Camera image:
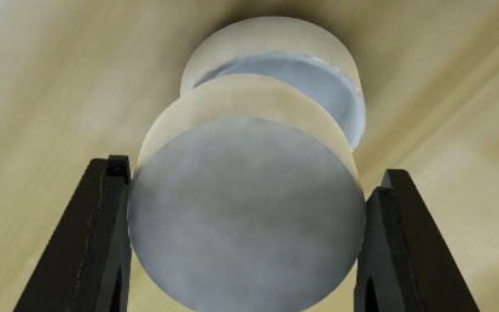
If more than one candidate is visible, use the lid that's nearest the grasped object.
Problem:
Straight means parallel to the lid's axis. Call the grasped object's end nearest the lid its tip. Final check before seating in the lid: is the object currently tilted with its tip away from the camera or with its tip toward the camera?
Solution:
It is tilted with its tip 19.9° away from the camera.
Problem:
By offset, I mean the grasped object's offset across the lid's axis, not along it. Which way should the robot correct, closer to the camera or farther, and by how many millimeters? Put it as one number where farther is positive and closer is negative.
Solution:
+3.2 mm
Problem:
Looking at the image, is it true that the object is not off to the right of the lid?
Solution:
Yes
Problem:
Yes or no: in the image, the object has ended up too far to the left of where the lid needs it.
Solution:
Yes
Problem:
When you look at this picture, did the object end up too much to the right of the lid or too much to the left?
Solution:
left
